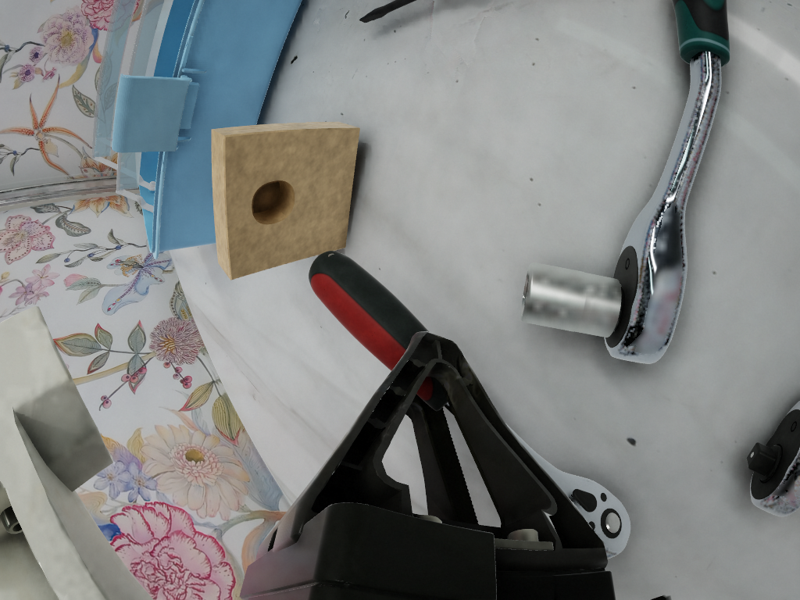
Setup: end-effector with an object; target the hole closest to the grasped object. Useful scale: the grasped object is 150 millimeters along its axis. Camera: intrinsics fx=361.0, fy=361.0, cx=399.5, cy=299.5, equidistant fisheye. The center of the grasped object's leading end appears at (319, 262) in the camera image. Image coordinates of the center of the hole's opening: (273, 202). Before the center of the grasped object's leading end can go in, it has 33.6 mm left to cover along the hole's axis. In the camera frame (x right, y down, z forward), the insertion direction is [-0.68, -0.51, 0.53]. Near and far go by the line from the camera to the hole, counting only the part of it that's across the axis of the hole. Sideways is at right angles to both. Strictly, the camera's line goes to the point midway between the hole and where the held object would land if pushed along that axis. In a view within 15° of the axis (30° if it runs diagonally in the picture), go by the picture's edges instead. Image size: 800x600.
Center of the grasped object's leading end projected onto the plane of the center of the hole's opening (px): (278, 228)

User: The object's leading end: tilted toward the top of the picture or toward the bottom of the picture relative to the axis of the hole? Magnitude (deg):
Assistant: Up, 6°

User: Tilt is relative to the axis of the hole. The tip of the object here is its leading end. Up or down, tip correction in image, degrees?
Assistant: Down 6°

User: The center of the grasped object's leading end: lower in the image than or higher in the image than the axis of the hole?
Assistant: Lower

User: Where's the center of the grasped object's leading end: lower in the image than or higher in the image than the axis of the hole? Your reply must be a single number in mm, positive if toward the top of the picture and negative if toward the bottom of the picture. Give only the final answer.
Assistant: -7.2

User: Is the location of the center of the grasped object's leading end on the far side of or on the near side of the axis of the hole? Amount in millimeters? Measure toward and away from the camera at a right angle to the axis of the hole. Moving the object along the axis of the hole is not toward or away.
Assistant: Far side, 10.6 mm

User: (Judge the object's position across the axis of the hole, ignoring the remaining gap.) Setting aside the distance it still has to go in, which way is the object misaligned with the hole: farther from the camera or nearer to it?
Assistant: Farther

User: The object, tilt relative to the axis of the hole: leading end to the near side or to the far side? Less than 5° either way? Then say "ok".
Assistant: Near side
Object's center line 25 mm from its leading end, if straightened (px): (360, 295)
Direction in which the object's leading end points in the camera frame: [-0.69, -0.66, 0.29]
